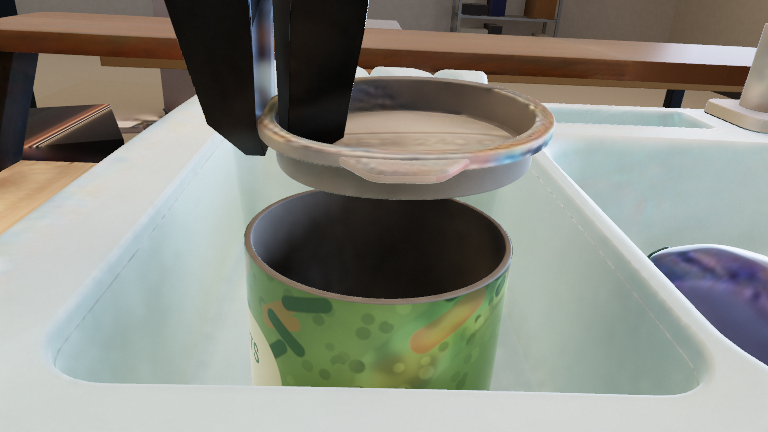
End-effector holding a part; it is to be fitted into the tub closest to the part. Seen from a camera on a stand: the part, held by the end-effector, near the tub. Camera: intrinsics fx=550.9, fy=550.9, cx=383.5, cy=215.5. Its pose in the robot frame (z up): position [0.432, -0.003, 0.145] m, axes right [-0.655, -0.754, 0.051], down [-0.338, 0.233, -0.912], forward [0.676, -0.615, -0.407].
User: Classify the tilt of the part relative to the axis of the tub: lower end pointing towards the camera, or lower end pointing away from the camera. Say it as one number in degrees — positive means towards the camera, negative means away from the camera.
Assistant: -3
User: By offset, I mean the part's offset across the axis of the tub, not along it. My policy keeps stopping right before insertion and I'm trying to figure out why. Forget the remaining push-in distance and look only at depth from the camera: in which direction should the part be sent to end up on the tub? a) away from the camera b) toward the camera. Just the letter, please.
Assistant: b
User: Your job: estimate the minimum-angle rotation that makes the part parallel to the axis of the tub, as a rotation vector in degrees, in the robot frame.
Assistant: [4, 1, 0]
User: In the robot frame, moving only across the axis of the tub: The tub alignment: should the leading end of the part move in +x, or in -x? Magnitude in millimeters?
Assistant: +x, 1 mm
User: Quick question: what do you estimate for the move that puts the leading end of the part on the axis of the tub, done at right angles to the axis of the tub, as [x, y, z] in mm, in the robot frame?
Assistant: [0.7, 5.6, 0.0]
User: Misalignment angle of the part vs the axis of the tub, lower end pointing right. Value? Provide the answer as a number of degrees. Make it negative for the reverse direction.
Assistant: 2
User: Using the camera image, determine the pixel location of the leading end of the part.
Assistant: (403, 150)
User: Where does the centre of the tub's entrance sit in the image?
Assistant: (379, 230)
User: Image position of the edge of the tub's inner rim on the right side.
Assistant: (504, 238)
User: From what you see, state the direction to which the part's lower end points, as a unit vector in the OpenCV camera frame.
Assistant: [-0.01, 0.89, 0.45]
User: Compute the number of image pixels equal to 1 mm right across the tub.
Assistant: 4.2
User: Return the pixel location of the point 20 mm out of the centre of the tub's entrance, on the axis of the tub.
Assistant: (383, 149)
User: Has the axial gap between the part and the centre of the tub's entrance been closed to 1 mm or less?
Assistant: no
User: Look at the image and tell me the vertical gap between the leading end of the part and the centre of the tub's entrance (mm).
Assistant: 19 mm
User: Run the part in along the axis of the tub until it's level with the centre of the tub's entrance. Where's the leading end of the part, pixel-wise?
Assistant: (398, 225)
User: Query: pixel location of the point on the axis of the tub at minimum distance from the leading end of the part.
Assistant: (383, 154)
